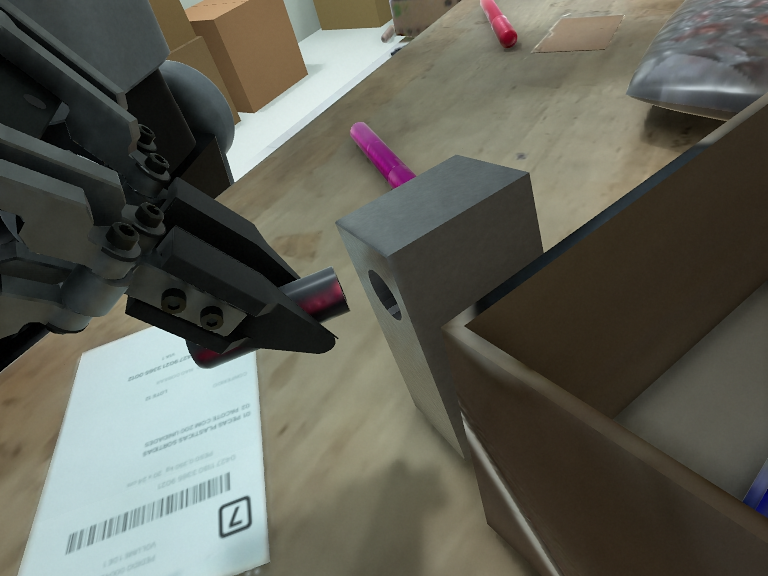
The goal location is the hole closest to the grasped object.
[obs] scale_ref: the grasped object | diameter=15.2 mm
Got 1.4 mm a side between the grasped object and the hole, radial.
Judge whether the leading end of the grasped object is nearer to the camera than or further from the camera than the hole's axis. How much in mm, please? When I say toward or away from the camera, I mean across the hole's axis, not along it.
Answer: further, 5 mm
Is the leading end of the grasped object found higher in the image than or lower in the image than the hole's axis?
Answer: higher
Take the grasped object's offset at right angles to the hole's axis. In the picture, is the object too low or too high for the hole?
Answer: It's too high in the picture.
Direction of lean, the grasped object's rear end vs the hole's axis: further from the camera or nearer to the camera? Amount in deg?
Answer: further, 12°
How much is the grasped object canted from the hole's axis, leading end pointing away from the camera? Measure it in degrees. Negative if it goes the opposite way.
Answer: -12
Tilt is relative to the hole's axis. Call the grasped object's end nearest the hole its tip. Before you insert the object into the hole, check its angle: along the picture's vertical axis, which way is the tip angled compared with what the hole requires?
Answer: Down
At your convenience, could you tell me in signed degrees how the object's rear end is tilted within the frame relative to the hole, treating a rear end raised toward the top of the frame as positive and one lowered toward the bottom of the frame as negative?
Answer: +9°
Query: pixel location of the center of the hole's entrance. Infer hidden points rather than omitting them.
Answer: (384, 295)
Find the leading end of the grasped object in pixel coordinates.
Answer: (341, 288)
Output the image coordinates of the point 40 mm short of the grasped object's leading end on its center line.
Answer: (220, 337)
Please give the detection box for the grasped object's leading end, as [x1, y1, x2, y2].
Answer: [332, 266, 350, 311]
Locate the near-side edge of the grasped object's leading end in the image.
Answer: (340, 287)
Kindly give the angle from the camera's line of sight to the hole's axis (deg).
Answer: 76°
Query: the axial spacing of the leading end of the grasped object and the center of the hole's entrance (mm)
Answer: 9 mm
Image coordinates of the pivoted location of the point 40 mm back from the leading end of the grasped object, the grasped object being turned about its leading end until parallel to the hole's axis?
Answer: (225, 358)
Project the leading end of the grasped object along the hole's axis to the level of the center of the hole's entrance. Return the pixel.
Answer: (366, 273)
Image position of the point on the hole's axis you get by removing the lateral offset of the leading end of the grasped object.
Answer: (358, 311)
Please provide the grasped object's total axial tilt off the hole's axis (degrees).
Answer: 15°
